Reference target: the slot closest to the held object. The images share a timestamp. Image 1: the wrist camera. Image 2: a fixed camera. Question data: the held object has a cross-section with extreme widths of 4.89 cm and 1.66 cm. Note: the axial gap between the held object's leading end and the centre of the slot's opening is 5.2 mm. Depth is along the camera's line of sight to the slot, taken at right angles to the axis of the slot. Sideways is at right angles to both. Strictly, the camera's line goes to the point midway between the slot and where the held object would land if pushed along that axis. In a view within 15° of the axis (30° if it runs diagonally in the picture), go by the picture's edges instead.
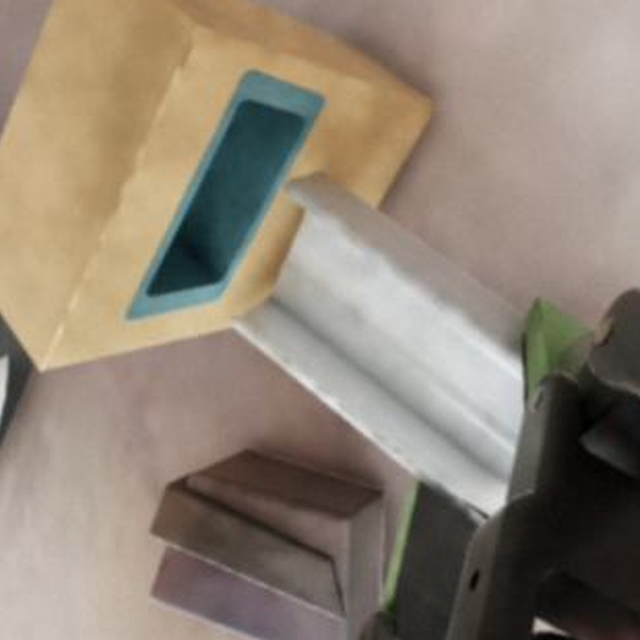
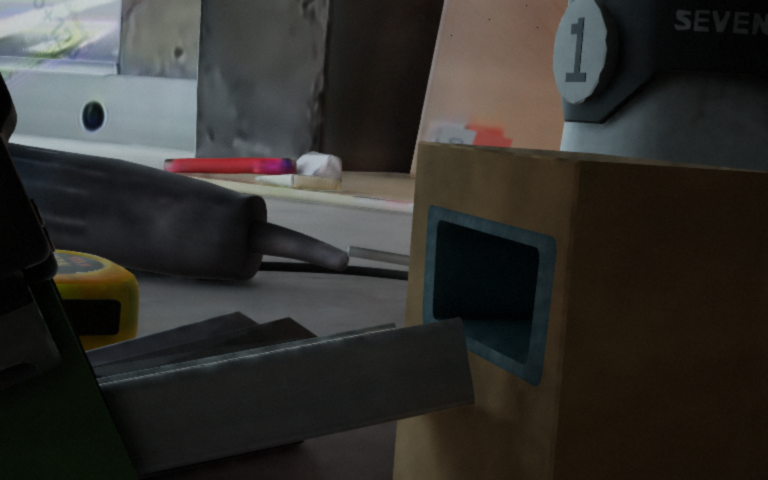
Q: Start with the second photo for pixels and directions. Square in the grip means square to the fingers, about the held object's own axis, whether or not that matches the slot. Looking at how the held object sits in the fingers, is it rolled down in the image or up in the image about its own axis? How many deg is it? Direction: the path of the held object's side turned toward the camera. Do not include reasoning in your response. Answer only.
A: up, 11°

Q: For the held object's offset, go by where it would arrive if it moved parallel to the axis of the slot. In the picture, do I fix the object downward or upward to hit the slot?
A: Fix it upward in the picture.

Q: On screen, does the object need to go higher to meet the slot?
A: Yes

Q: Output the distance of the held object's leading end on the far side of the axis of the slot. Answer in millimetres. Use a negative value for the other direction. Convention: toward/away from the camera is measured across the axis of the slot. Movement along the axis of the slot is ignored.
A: 13.0

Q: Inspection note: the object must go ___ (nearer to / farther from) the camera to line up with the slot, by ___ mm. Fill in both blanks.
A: Nearer to, 13.0 mm

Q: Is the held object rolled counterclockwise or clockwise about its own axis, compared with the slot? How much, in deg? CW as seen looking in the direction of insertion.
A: counterclockwise, 12°

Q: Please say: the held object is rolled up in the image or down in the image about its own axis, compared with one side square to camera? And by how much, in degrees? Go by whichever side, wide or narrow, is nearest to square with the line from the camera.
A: down, 4°

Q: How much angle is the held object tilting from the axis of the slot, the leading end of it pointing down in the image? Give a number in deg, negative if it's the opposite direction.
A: -12

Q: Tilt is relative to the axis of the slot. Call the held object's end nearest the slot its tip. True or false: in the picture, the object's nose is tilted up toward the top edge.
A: True

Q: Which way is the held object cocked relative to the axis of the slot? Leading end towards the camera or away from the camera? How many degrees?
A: towards, 2°

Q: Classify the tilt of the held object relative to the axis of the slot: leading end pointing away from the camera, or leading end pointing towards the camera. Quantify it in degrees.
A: towards, 2°

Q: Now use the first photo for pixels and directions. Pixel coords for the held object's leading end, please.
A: (276,247)

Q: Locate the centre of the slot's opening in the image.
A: (229,203)

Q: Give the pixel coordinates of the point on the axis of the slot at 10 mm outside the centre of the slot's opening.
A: (254,228)

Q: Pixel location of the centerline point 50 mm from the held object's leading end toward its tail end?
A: (427,363)

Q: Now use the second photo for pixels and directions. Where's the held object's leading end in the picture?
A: (430,360)

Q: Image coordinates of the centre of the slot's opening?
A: (479,286)

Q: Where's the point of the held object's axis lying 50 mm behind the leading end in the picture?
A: (187,408)

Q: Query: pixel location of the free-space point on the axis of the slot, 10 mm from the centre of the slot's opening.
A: (431,284)

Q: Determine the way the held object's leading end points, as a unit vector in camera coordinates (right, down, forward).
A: [0.95, -0.16, 0.28]

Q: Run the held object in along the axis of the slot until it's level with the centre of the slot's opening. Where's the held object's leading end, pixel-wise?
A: (454,360)

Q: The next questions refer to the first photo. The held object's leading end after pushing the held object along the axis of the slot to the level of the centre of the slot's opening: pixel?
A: (264,235)

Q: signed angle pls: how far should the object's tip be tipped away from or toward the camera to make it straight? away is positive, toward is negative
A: +10°
